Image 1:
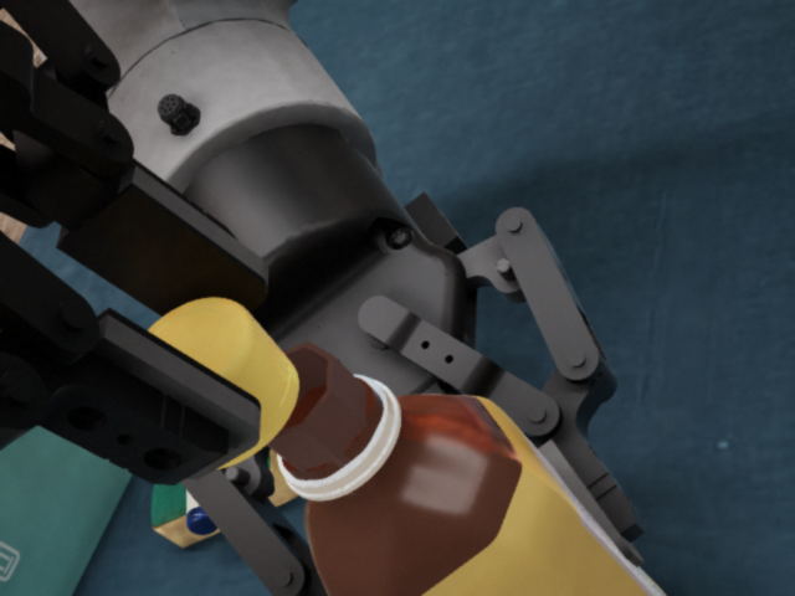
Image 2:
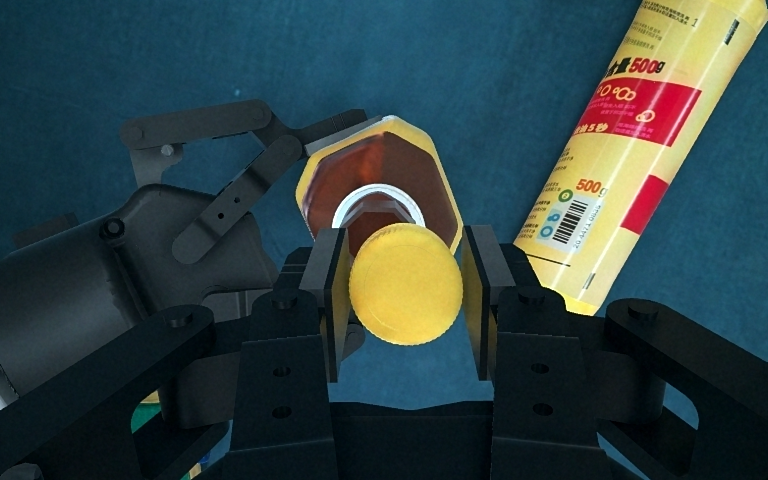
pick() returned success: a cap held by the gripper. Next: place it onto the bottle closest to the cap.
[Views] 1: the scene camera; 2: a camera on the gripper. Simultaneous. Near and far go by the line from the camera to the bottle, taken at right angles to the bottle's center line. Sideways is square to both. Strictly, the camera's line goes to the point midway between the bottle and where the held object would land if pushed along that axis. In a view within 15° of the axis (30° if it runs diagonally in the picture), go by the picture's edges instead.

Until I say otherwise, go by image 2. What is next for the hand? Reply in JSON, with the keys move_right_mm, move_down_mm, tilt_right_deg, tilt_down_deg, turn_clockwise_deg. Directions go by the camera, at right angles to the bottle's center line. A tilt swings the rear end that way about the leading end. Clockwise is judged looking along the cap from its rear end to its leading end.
{"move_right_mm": -8.2, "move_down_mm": -6.2, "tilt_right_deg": 0, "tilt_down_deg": 7, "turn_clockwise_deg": 0}
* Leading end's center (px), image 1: (234, 409)
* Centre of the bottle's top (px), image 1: (286, 390)
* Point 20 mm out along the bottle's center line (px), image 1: (229, 337)
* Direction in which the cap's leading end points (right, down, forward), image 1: [0.40, 0.61, 0.68]
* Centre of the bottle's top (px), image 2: (377, 247)
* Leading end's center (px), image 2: (406, 276)
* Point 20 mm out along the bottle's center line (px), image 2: (375, 264)
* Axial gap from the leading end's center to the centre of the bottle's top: 9 mm
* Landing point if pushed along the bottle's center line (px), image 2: (405, 268)
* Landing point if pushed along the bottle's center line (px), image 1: (260, 431)
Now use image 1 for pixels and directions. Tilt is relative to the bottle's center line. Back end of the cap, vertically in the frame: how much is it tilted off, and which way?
5°, up
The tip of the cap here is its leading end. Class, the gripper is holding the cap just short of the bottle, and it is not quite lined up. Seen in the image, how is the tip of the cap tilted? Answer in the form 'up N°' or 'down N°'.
down 5°
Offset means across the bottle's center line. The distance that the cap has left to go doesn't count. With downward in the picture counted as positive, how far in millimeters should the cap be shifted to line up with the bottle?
-10 mm
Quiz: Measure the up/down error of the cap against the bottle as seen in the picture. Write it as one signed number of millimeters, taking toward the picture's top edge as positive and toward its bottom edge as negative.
-10 mm
